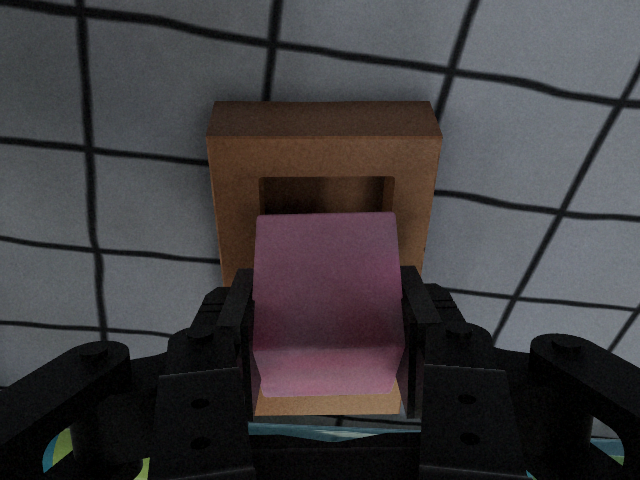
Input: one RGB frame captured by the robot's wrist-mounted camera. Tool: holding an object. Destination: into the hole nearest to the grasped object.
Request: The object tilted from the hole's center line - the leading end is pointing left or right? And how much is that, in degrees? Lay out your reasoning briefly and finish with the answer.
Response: Leading end at [326, 247]
30 mm back along its center line: [328, 357]
If it were straight, that would be at [330, 332]
The difference has a component of 2.5 px left
At about 4.32 px/mm, that's 2.5 / 4.32 = 0.6 mm
Its rear end leans asin(0.6 / 30) = 1° that way, so its leading end points right
Answer: Right, 1°
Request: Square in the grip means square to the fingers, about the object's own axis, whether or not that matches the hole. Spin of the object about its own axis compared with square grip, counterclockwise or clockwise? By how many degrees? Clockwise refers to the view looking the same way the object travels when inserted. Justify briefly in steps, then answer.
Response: Across its leading end, its midline runs from [262, 249] to [389, 246]
Square in the fingers, that would run from [262, 249] to [389, 246]
So it's rolled about 0°
Answer: 0°
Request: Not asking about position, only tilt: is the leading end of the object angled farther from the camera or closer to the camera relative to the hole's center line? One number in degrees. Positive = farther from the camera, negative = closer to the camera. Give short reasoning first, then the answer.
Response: If it were straight, the object would be seen about 39° from end-on
It's seen about 60° from end-on
Its rear end leans 60 - 39 = 21° farther from the camera, so its leading end points closer to the camera
Answer: -21
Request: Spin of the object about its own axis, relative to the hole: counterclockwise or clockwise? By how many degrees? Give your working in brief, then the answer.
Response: Across its leading end, its midline runs from [262, 249] to [389, 246]
Matched to the hole, that would run from [262, 248] to [389, 247]
So it's rolled about 2° counterclockwise
Answer: Counterclockwise, 2°
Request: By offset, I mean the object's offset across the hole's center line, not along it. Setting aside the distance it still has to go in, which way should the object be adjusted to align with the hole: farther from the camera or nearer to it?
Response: Farther
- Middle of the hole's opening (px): [325, 233]
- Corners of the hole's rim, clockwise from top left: [257, 176], [395, 176], [384, 283], [263, 284]
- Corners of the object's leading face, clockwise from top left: [255, 212], [395, 209], [384, 276], [268, 279]
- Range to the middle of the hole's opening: 16.6 cm
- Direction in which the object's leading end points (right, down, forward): [-0.02, -0.86, 0.51]
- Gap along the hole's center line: 8.4 mm
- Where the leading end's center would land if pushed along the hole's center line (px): [325, 228]
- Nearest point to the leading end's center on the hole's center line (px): [326, 253]
